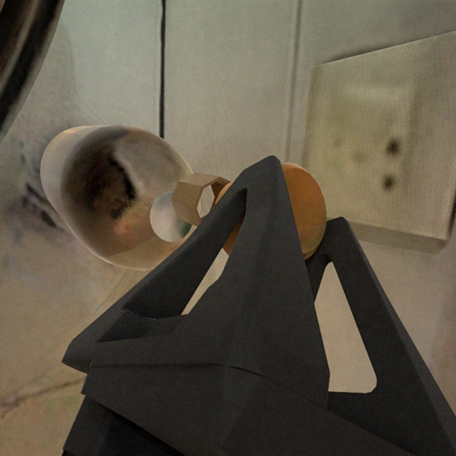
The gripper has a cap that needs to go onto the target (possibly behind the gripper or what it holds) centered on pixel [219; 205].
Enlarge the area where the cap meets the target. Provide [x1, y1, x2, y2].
[120, 100, 350, 330]
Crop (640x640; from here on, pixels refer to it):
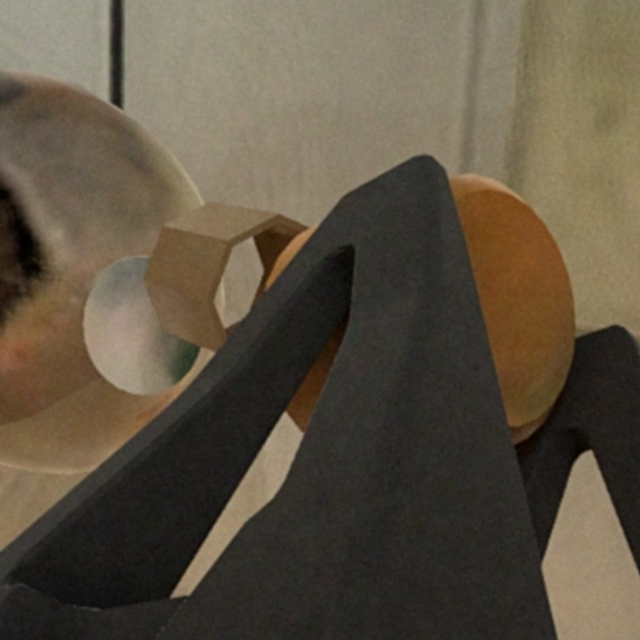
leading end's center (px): x=353, y=337
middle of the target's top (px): x=277, y=294
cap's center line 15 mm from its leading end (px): x=429, y=326
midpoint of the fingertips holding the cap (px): x=491, y=266
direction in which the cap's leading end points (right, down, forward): [-0.63, 0.08, 0.78]
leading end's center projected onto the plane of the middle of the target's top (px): x=234, y=299
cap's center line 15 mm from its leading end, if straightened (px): x=421, y=359
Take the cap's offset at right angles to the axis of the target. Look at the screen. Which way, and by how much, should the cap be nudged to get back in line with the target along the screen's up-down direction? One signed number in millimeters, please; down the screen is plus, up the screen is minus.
-3 mm
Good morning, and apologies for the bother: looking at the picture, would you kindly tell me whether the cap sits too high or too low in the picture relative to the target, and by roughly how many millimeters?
Too low, by 3 mm
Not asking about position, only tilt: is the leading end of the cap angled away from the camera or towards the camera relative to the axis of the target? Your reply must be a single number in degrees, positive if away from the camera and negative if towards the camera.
-1.1
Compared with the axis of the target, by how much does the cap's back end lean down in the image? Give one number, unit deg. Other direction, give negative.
-17.1
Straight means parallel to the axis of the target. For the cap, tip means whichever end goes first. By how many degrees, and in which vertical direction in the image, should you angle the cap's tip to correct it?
17.1° up
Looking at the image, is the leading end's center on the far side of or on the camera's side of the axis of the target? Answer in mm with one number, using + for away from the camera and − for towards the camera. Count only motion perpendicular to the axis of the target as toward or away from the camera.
-8
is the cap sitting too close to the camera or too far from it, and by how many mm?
too close to the camera, 8 mm
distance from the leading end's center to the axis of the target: 9 mm
